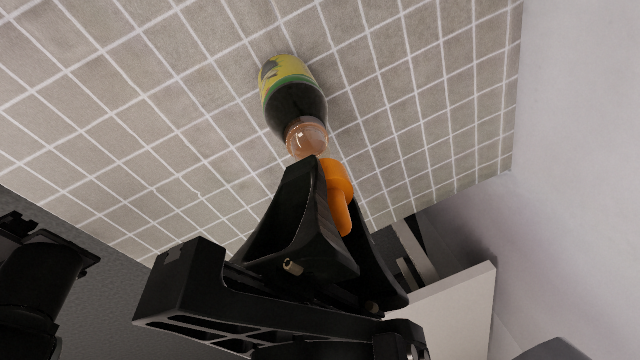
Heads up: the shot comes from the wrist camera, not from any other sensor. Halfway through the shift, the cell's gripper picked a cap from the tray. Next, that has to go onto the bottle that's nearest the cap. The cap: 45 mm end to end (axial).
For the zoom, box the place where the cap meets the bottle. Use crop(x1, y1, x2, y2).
crop(230, 100, 390, 260)
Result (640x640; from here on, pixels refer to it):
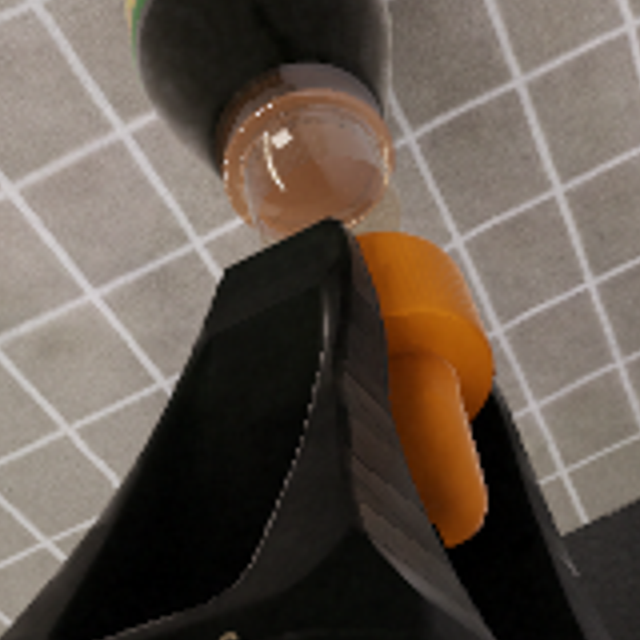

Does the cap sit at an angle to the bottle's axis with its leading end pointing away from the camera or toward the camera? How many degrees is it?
0°

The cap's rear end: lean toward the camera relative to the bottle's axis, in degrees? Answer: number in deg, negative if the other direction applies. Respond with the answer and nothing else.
0

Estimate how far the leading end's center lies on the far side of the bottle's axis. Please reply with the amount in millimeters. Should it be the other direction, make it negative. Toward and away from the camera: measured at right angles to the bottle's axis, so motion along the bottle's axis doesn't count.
1.8

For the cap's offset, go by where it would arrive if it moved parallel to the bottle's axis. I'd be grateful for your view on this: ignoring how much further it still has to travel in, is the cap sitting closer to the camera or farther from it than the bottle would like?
farther

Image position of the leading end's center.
(367,313)

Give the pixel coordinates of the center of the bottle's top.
(313,177)

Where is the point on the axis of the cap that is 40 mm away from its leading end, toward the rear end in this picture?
(443,505)

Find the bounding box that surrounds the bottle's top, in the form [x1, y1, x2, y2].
[241, 113, 383, 237]

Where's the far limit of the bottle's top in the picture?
(334,232)

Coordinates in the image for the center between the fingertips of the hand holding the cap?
(369,322)

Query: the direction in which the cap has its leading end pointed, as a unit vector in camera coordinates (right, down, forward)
[-0.24, -0.62, 0.75]

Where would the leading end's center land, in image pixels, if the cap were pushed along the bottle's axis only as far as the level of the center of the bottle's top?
(318,185)

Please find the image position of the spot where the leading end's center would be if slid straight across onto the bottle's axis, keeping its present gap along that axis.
(361,305)

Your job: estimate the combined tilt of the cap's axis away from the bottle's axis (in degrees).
1°
